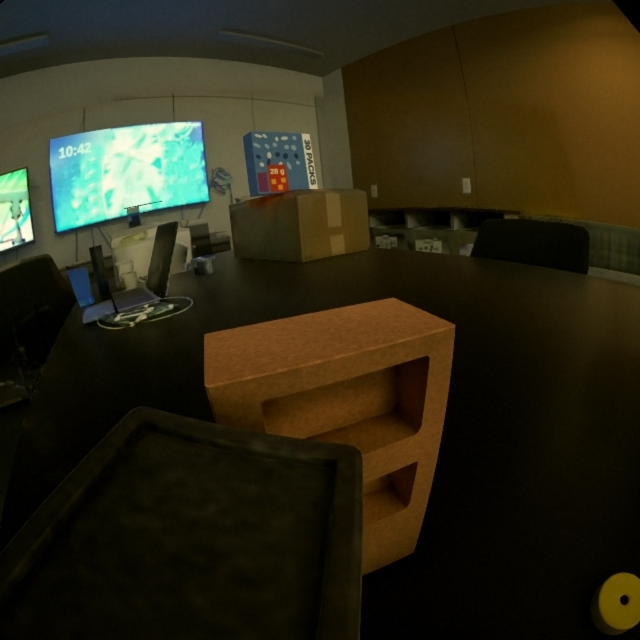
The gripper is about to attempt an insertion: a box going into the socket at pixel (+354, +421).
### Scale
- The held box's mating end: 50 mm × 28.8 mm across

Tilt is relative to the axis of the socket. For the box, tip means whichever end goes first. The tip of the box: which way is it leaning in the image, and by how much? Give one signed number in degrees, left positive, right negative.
-24°

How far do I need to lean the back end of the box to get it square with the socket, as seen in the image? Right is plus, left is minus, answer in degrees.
24°

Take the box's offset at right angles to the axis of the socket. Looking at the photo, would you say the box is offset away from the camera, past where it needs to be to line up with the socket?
No

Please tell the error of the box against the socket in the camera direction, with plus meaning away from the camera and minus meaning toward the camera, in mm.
-12 mm

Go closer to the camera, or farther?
Farther.

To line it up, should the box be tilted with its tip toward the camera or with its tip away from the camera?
Tilt it 10° with its tip toward the camera.

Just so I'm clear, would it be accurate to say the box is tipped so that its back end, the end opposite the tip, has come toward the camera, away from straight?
Yes

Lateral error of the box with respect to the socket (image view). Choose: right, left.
Left

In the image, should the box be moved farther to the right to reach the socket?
Yes

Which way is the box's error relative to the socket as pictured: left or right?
Left

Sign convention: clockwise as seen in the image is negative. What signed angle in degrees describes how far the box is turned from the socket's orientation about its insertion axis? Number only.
-10

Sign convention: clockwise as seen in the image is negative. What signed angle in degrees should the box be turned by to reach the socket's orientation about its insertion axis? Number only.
10

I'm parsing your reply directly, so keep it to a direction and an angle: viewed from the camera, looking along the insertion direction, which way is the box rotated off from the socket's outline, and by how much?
clockwise 10°
